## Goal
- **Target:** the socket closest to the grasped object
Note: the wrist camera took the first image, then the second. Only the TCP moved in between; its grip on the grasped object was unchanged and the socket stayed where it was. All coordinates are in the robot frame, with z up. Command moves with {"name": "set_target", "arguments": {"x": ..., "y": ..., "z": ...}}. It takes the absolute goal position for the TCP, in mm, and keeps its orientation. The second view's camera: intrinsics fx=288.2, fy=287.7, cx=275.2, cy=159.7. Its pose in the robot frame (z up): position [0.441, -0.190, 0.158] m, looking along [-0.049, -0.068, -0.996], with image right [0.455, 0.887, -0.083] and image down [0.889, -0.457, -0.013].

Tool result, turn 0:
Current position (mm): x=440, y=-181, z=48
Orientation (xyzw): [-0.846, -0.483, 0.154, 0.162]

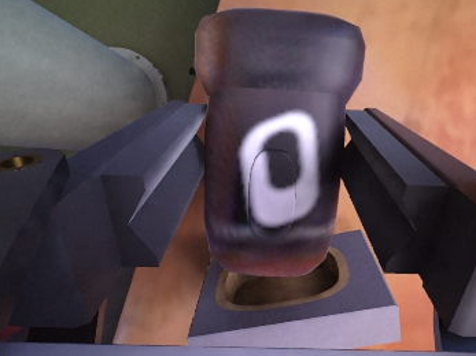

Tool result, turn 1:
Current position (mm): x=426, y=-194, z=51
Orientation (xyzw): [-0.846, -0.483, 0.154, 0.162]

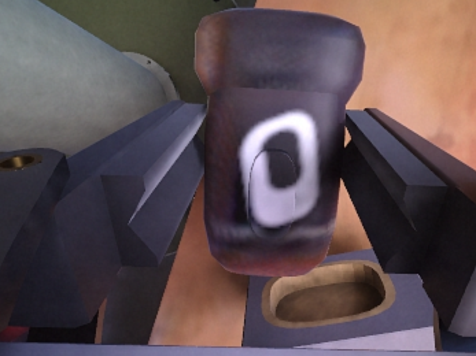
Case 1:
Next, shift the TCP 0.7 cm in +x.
{"name": "set_target", "arguments": {"x": 433, "y": -194, "z": 51}}
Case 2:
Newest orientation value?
[-0.846, -0.483, 0.154, 0.162]
